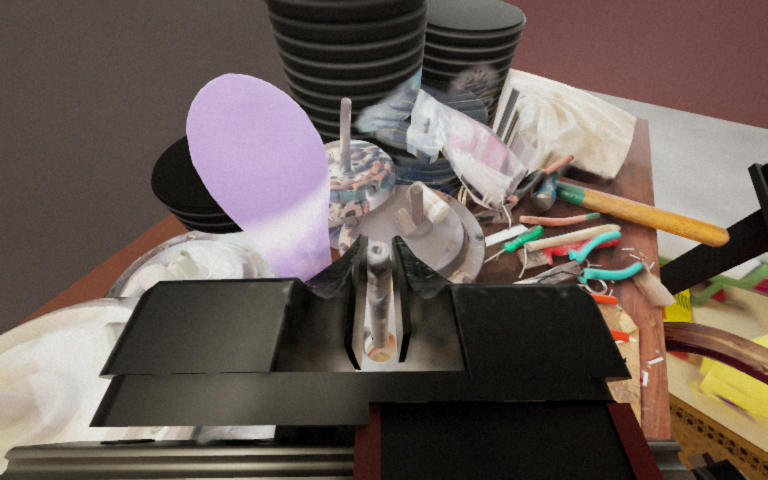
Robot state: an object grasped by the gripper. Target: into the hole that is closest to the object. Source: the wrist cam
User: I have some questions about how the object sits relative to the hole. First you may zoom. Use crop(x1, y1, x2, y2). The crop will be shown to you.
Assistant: crop(330, 300, 430, 400)
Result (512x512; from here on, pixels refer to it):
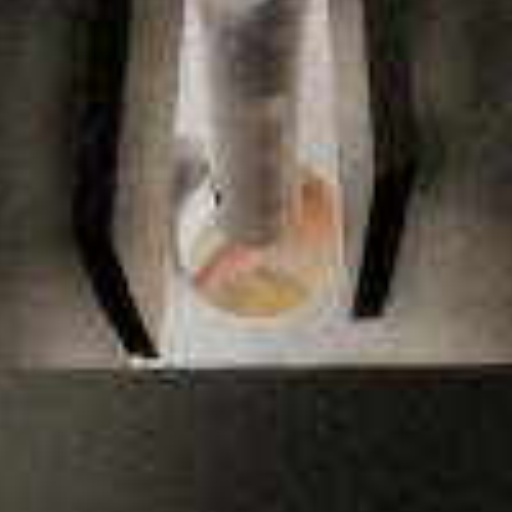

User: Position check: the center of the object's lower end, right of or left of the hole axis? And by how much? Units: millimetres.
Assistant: 0.3 mm left

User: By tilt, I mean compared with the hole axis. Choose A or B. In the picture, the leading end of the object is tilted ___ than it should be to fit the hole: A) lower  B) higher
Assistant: A

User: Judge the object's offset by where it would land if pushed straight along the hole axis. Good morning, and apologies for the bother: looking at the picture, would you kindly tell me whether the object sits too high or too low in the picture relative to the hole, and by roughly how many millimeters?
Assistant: Too high, by 2.0 mm

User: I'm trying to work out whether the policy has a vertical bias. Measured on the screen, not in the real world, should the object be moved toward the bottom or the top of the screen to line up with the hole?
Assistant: Bottom

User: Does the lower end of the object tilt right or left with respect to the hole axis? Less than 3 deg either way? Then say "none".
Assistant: none

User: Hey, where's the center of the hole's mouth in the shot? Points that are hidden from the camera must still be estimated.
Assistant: [259, 230]

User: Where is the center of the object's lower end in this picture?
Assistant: [256, 208]

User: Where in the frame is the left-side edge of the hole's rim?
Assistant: [176, 230]

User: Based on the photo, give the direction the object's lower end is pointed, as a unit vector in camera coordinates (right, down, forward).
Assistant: [0.00, 0.68, 0.74]

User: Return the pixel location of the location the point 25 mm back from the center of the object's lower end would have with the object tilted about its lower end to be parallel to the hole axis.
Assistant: [253, 162]

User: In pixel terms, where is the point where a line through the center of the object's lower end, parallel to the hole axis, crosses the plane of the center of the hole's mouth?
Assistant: [257, 217]
